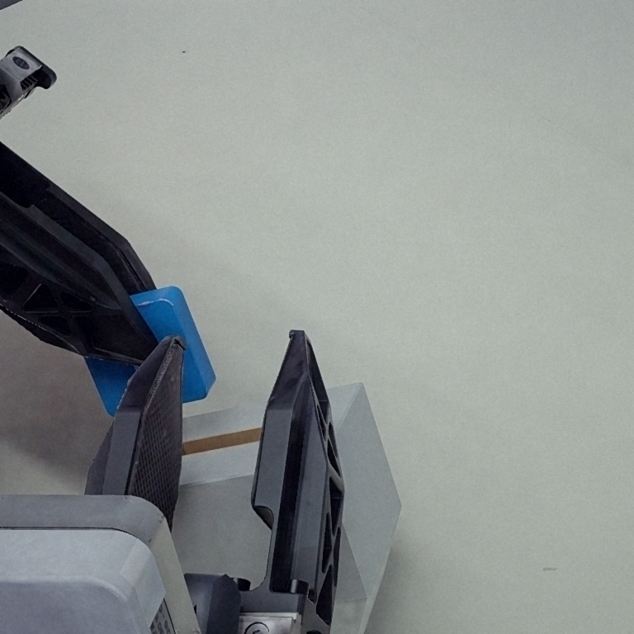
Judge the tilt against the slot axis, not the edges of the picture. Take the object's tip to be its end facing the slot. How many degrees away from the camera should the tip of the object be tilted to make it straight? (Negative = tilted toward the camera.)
-4°

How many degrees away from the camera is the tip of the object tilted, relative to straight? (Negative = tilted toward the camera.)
4°

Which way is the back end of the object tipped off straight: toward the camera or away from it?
The back end is tipped toward the camera.

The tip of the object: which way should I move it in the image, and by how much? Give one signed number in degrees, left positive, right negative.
2°

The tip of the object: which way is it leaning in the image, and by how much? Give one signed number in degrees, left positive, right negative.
-2°

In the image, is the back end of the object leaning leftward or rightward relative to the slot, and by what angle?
Leftward, 2°

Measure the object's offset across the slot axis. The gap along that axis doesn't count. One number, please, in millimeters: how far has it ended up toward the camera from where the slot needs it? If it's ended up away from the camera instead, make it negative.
-10 mm

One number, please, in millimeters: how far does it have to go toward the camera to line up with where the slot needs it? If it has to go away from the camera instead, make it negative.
+10 mm

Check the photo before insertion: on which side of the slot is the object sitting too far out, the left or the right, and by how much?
The left, 14 mm

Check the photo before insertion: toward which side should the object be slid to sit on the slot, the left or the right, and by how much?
The right, 14 mm
